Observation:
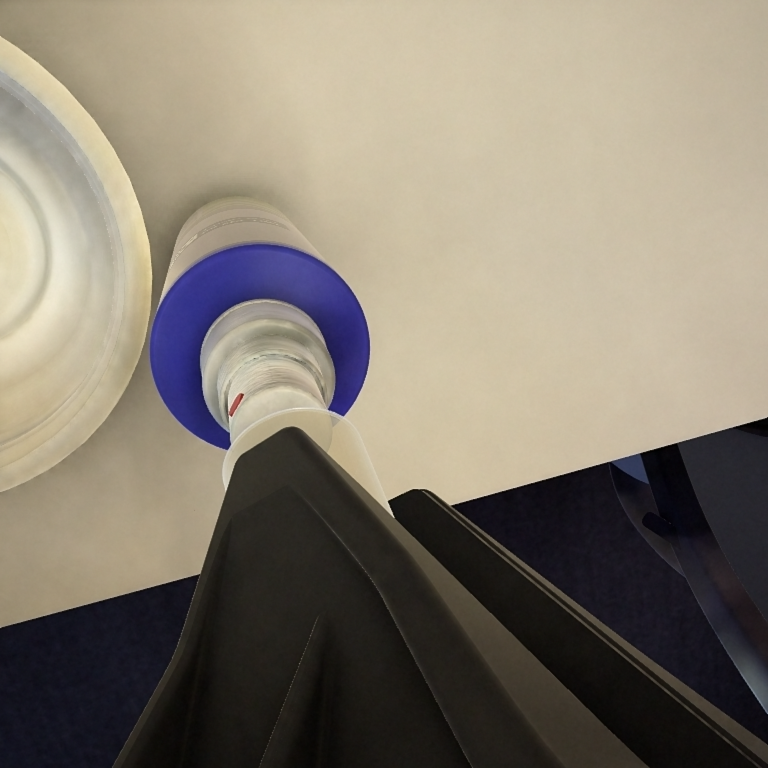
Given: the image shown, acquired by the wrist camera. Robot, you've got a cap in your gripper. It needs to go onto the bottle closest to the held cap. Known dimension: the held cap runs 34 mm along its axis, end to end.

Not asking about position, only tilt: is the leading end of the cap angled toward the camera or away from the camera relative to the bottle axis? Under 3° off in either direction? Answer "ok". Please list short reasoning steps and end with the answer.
If it were straight, the cap would be seen about 25° from end-on
It's seen about 42° from end-on
Its rear end leans 42 - 25 = 17° away from the camera, so its leading end points toward the camera
=> Toward
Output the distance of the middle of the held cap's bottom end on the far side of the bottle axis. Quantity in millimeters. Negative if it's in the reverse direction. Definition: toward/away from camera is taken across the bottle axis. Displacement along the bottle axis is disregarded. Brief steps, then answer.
Leading end at (294, 464), bottle at (282, 436)
Gap along the axis ≈ 11.5 mm
Pushed straight on, it lands at (287, 436)
Its miss has a component of 2.0 px away from the camera
Scale that way ≈ 5.45 px/mm
Offset = 2.0 / 5.45 = 0.4 mm
=> 0.4
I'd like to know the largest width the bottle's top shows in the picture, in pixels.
104 px
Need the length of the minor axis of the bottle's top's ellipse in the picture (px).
95 px
